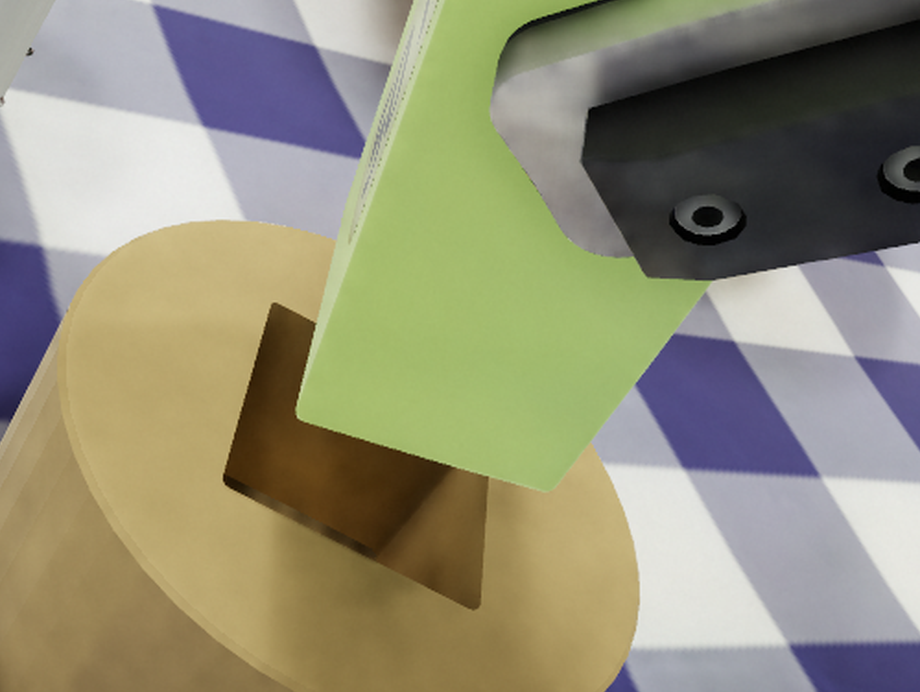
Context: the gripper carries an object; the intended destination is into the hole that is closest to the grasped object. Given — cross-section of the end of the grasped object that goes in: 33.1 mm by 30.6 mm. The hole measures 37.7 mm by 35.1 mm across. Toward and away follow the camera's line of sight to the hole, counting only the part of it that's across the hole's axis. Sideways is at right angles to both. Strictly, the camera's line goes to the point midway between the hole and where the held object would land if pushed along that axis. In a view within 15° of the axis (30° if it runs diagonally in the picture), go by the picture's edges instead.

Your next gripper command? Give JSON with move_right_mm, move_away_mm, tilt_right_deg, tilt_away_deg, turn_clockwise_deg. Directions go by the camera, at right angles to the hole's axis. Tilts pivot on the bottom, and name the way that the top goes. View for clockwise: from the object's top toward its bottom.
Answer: {"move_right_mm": 0.3, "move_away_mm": 0.5, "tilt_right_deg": 6, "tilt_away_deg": 22, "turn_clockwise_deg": 3}
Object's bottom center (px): [440, 354]
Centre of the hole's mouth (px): [370, 448]
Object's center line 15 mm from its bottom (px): [477, 282]
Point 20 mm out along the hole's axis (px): [453, 341]
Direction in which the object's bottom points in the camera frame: [-0.16, 0.43, 0.89]
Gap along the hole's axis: 17.8 mm
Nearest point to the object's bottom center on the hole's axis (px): [443, 354]
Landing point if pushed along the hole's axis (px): [366, 448]
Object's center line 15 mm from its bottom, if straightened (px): [510, 263]
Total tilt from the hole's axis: 23°
